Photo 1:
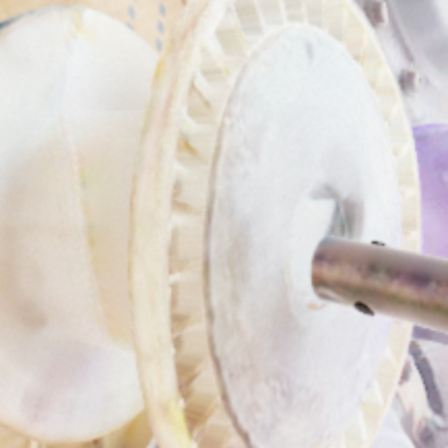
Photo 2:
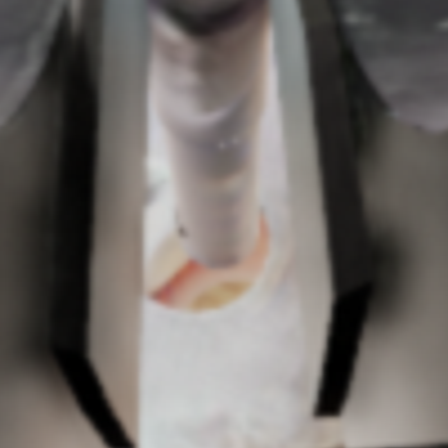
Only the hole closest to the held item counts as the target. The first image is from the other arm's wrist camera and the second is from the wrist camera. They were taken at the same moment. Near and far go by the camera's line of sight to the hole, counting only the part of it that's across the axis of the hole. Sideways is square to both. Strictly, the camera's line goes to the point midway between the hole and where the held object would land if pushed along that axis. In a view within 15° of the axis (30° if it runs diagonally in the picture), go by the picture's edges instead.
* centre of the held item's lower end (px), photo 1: [325, 267]
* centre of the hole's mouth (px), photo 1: [319, 248]
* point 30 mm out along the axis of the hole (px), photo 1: [427, 261]
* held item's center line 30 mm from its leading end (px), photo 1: [431, 292]
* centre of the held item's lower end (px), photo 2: [219, 233]
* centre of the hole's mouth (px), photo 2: [195, 241]
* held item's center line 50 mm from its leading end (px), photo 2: [212, 141]
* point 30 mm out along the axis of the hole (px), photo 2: [174, 192]
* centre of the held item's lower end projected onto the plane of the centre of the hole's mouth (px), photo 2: [221, 238]
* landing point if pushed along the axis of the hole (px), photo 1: [313, 266]

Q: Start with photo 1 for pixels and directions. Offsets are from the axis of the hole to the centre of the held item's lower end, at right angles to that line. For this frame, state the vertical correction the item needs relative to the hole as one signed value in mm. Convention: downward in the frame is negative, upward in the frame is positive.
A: +4.0 mm

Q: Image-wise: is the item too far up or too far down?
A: Too far down

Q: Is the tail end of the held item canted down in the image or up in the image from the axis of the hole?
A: down

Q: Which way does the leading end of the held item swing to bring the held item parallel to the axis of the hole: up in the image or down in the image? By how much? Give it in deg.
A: down, 4°

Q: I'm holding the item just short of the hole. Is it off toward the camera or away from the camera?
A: It's off toward the camera.

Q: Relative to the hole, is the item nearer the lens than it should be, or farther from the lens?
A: Nearer

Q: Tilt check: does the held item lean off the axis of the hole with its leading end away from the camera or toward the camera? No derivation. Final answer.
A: away

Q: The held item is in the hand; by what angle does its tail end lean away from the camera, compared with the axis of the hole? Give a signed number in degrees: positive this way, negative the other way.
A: -3

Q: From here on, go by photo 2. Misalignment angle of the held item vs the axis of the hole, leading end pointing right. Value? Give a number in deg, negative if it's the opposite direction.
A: -4
